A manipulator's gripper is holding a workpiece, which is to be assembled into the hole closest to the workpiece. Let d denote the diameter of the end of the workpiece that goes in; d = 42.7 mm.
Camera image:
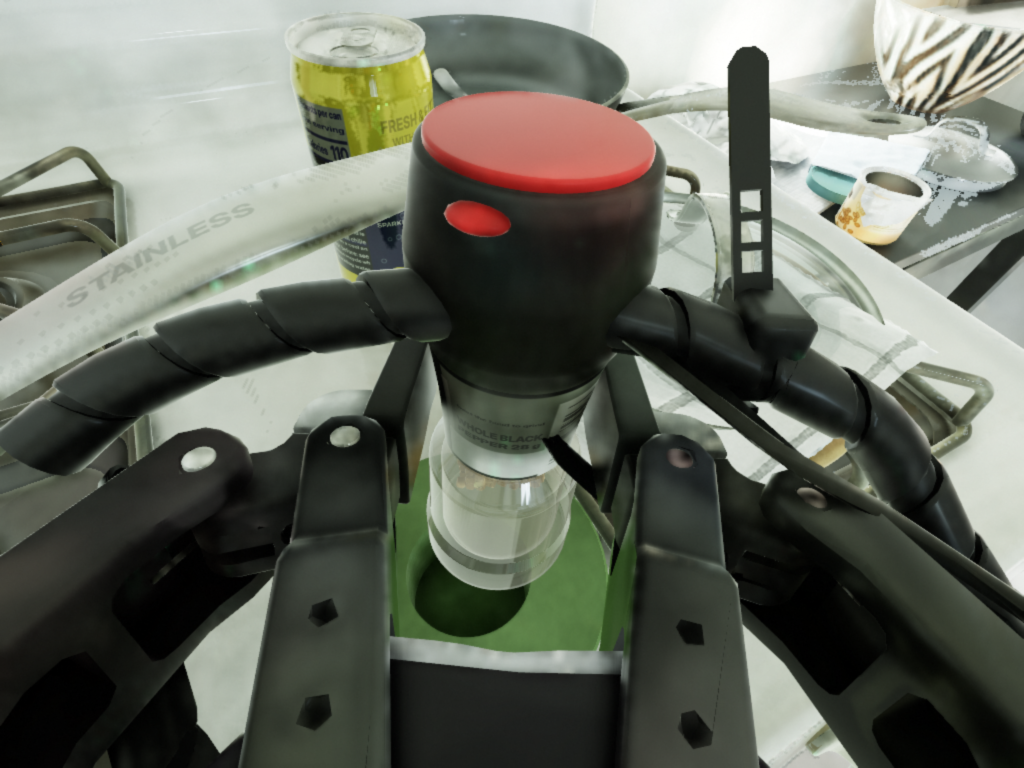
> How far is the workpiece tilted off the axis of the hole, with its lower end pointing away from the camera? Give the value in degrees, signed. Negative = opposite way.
-4

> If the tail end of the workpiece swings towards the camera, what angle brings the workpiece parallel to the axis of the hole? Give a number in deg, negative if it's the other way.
4

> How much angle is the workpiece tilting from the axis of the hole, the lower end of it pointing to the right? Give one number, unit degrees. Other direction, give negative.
-1

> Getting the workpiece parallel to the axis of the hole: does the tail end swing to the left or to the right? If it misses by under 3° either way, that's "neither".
neither

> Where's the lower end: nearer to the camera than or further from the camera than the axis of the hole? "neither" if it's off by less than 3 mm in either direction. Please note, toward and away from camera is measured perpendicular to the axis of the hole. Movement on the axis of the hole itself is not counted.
Further

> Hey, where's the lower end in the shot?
(497, 525)

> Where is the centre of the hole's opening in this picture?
(469, 569)

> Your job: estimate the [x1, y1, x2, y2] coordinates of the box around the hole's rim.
[406, 512, 531, 637]

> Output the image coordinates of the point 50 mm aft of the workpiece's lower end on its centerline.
(508, 426)

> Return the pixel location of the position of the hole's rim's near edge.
(467, 637)

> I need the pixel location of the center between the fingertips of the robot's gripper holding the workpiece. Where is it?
(512, 351)

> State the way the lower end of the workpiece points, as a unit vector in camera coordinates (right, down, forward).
[-0.07, 0.68, 0.73]

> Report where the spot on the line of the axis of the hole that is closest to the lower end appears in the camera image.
(468, 537)

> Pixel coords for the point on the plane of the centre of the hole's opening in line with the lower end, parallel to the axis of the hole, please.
(494, 558)

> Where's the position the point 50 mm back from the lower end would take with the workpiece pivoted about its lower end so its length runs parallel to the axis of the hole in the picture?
(503, 437)

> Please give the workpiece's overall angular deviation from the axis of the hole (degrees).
4°
